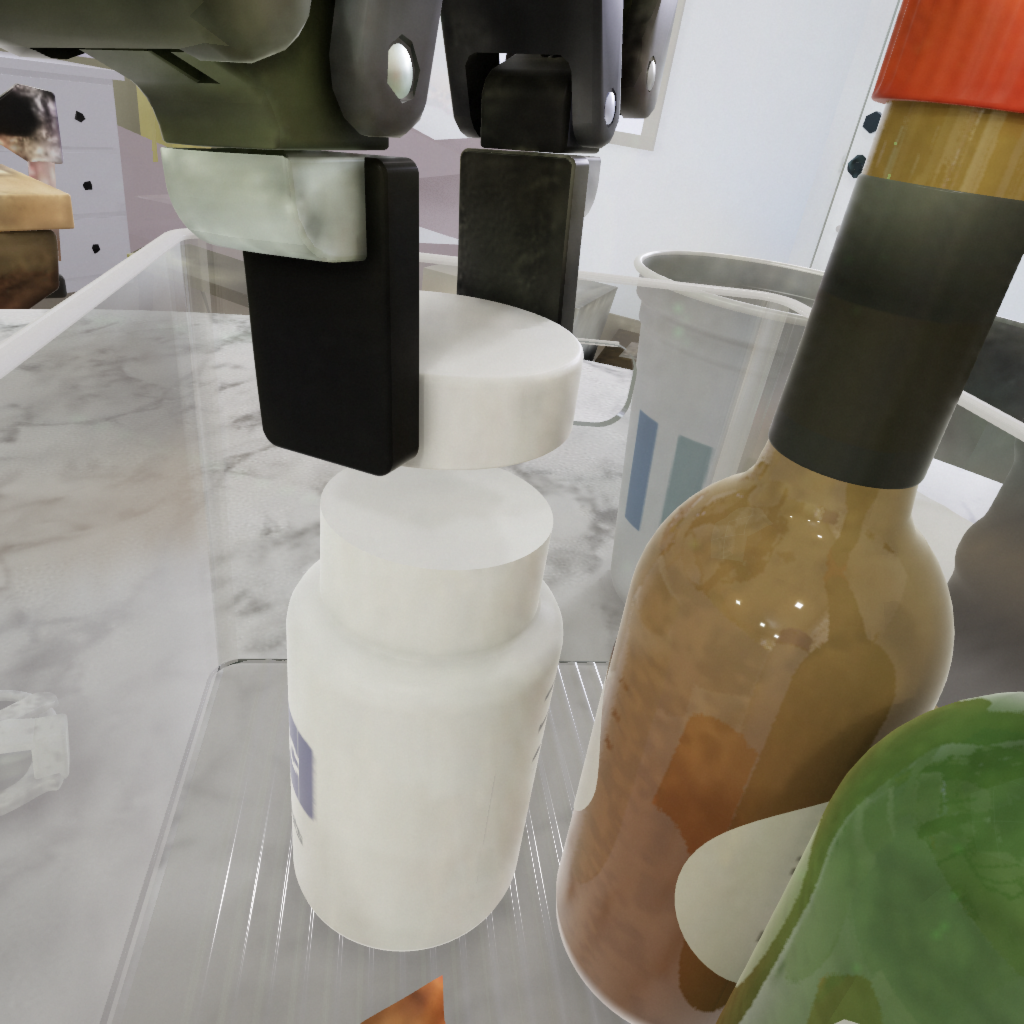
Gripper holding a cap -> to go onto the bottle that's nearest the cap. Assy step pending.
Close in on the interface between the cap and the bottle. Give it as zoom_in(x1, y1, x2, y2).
zoom_in(140, 120, 670, 650)
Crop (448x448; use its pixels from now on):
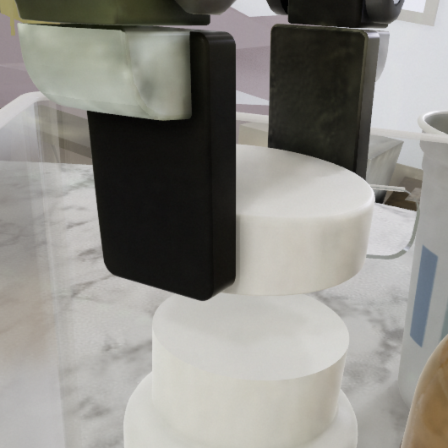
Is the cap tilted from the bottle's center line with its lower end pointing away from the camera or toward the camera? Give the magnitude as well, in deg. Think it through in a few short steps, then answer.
Lower end at (247, 243)
10 mm back along its center line: (251, 193)
If it were straight, that would be at (251, 193)
The difference has a component of 0.1 px toward the camera
At about 1.62 px/mm, that's 0.1 / 1.62 = 0.1 mm
Its top leans asin(0.1 / 10) = 1° that way, so its lower end points away from the camera
Final answer: away, 1°
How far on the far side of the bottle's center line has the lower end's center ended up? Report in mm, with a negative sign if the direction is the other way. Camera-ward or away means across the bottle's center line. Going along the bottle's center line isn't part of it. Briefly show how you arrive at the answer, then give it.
Lower end at (247, 243), bottle at (253, 324)
Gap along the axis ≈ 17.0 mm
Pushed straight on, it lands at (240, 318)
Its miss has a component of 4.0 px away from the camera
Scale that way ≈ 2.32 px/mm
Offset = 4.0 / 2.32 = 1.7 mm
Final answer: 1.7
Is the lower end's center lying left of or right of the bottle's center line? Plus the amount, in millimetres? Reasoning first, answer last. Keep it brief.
Lower end at (247, 243), bottle at (253, 324)
Gap along the axis ≈ 17.0 mm
Pushed straight on, it lands at (240, 318)
Its miss has a component of 13.3 px left
Scale that way ≈ 4.82 px/mm
Offset = 13.3 / 4.82 = 2.8 mm
Final answer: left, 2.8 mm
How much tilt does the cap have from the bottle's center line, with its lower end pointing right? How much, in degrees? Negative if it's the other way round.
0
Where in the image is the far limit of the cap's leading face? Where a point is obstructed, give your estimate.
(251, 204)
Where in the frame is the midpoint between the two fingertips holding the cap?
(251, 248)
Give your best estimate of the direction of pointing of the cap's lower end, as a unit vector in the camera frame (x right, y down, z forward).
[-0.13, 0.86, 0.49]
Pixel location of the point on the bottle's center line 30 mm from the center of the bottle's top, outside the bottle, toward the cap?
(267, 182)
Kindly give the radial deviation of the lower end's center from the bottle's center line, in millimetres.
3.3 mm
